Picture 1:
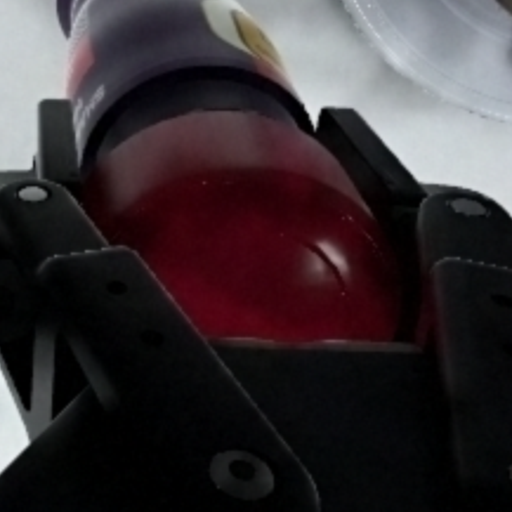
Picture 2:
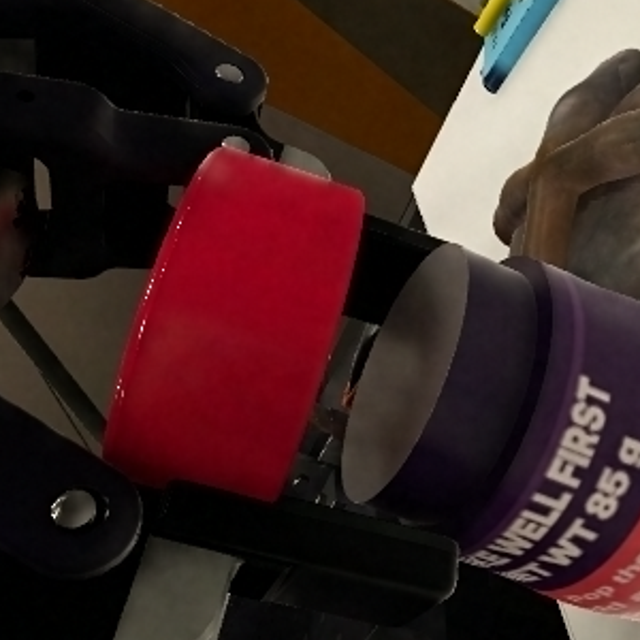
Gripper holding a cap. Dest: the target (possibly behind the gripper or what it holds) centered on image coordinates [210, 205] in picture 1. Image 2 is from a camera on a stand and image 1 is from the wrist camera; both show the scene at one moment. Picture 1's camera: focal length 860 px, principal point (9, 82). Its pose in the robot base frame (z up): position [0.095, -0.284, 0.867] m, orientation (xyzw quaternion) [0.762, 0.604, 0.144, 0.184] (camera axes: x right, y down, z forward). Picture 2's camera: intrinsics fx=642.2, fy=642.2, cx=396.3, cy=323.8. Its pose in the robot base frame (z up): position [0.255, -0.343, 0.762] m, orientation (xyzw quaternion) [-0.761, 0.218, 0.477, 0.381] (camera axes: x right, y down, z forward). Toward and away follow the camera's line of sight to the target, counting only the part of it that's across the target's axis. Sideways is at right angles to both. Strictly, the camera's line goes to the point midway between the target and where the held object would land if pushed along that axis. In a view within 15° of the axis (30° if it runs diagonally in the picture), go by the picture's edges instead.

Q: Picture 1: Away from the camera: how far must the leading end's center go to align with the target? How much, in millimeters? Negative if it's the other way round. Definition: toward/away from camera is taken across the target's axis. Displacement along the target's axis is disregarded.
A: 2.6
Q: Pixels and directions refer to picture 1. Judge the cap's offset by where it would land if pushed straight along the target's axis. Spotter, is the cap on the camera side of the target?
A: Yes
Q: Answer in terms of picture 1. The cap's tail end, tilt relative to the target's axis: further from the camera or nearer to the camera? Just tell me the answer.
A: Nearer
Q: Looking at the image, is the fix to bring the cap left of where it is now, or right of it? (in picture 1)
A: The fix is to bring it right.
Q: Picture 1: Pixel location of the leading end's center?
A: (211, 243)
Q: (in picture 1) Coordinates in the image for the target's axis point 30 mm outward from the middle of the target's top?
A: (249, 316)
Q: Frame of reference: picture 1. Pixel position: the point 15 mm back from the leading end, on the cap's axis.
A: (228, 296)
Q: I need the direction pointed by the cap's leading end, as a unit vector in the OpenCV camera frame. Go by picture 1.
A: [0.04, -0.37, 0.93]
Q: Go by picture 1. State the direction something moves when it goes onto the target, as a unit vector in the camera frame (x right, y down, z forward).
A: [0.00, -0.45, 0.89]
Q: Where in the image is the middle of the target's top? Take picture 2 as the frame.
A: (397, 367)
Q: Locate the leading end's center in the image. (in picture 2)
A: (307, 355)
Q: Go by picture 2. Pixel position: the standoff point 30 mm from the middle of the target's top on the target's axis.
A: (210, 293)
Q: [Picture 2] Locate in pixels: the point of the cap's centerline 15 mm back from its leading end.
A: (206, 325)
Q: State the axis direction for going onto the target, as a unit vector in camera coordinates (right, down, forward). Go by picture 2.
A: [0.89, 0.37, 0.25]
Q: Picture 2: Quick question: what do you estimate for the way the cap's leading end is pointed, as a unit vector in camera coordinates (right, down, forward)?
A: [0.93, 0.30, 0.21]
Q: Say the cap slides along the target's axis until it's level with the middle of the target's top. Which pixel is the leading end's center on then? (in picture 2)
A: (390, 388)
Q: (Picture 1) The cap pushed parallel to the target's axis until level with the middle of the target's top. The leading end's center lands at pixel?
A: (196, 197)
